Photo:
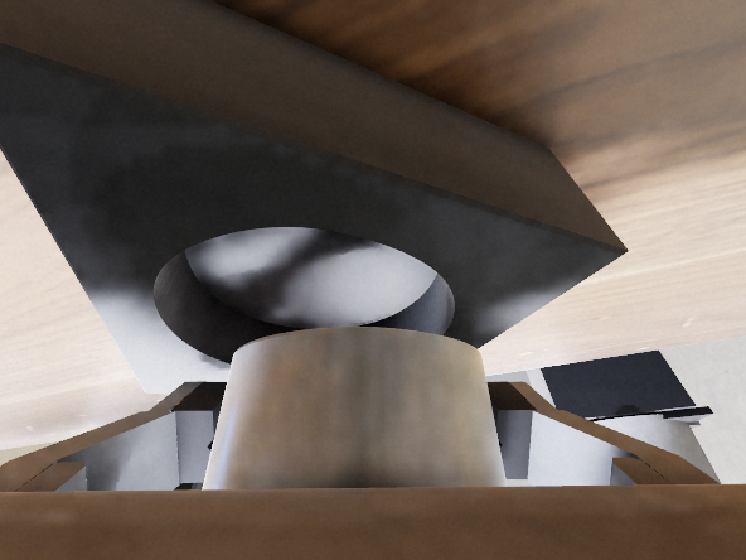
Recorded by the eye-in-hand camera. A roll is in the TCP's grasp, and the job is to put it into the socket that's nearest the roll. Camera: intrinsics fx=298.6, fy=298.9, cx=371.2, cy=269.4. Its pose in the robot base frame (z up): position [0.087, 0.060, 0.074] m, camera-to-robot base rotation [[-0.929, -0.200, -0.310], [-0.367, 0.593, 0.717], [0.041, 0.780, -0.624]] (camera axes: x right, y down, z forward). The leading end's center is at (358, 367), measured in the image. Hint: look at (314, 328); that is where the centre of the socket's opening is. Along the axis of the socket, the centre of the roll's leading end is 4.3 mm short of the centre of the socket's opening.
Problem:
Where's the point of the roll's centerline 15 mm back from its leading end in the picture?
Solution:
(358, 426)

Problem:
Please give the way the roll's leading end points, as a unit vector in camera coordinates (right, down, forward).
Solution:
[-0.02, -0.85, 0.52]

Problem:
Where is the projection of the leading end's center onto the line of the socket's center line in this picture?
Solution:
(312, 344)

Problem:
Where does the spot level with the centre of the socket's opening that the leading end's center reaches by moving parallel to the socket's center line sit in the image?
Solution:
(358, 353)

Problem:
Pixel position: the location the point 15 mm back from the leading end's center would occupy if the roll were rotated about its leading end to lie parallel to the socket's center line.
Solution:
(359, 425)

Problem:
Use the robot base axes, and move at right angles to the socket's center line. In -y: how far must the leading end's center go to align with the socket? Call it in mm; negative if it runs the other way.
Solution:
11.2

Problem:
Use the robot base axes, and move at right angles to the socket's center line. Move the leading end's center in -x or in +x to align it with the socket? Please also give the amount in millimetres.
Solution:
15.8 mm +x

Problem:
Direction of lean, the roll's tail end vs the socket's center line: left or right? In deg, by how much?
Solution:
1° left

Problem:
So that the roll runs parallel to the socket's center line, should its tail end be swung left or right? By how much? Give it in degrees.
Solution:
1° right

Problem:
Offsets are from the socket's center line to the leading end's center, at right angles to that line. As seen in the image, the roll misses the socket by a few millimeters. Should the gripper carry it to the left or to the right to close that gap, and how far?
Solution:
To the left, 12.2 mm

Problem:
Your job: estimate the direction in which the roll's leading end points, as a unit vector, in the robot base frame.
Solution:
[0.02, -0.13, -0.99]

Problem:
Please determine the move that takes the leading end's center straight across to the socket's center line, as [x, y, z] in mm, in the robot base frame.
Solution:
[15.8, -11.2, 0.0]

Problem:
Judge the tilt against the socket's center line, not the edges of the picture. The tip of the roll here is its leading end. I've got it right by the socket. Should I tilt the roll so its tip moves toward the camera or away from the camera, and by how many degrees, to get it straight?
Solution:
Tip away from the camera, 7°

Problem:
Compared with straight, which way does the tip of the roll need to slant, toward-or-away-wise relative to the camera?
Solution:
Away from the camera

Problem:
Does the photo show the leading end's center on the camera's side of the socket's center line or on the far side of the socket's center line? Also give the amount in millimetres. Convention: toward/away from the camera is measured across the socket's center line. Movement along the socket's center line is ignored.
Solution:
15.0 mm to the far side

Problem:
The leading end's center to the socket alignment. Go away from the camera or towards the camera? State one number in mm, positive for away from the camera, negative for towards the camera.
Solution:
-15.0
